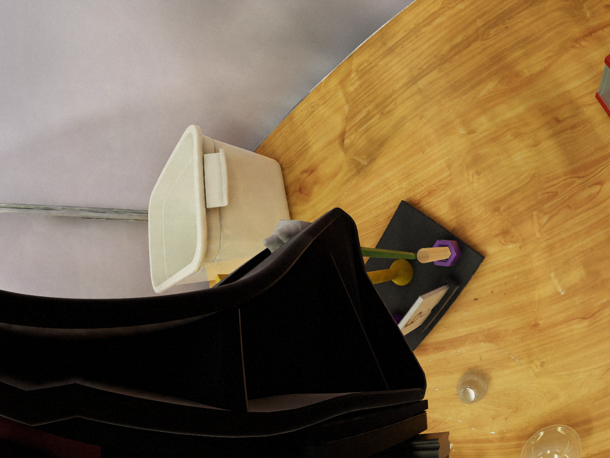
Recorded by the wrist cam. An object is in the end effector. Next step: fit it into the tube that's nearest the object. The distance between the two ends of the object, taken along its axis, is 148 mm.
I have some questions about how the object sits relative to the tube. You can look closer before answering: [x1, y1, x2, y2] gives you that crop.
[350, 200, 450, 300]
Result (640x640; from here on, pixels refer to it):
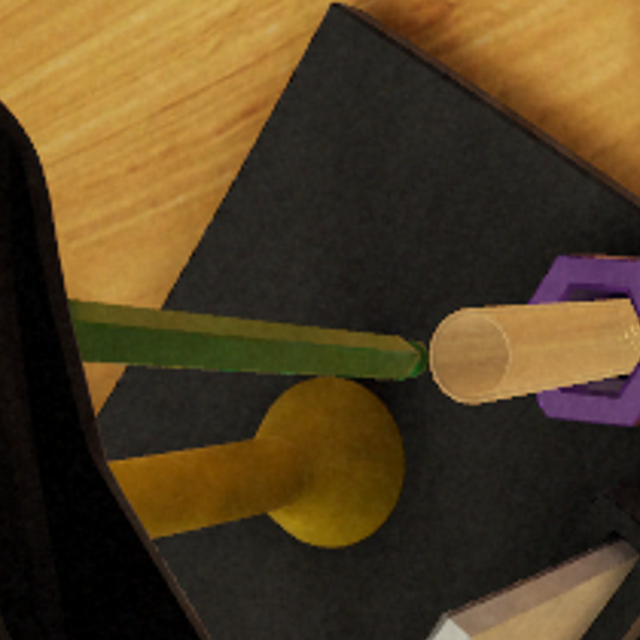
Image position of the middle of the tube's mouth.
(471, 356)
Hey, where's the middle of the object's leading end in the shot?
(416, 359)
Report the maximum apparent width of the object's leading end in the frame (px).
34
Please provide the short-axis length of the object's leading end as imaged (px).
31
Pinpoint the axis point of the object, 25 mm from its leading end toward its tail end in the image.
(344, 353)
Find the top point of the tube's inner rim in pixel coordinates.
(467, 315)
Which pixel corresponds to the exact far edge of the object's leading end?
(401, 361)
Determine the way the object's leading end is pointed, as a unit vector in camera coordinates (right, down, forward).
[0.67, 0.11, 0.73]
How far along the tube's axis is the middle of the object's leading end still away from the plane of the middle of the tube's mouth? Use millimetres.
14.5 mm
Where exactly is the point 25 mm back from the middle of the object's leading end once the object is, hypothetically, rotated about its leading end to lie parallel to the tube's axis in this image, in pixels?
(329, 368)
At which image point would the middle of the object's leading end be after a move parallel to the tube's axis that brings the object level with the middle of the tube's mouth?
(460, 354)
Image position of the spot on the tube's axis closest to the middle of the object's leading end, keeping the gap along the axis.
(428, 361)
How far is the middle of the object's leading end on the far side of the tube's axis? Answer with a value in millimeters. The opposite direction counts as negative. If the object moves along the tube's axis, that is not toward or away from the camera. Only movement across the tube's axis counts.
1.6
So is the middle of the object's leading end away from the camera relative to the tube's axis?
yes
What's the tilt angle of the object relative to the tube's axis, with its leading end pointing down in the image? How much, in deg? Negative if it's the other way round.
4
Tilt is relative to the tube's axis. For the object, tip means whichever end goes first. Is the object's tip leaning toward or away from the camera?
It's leaning away from the camera.
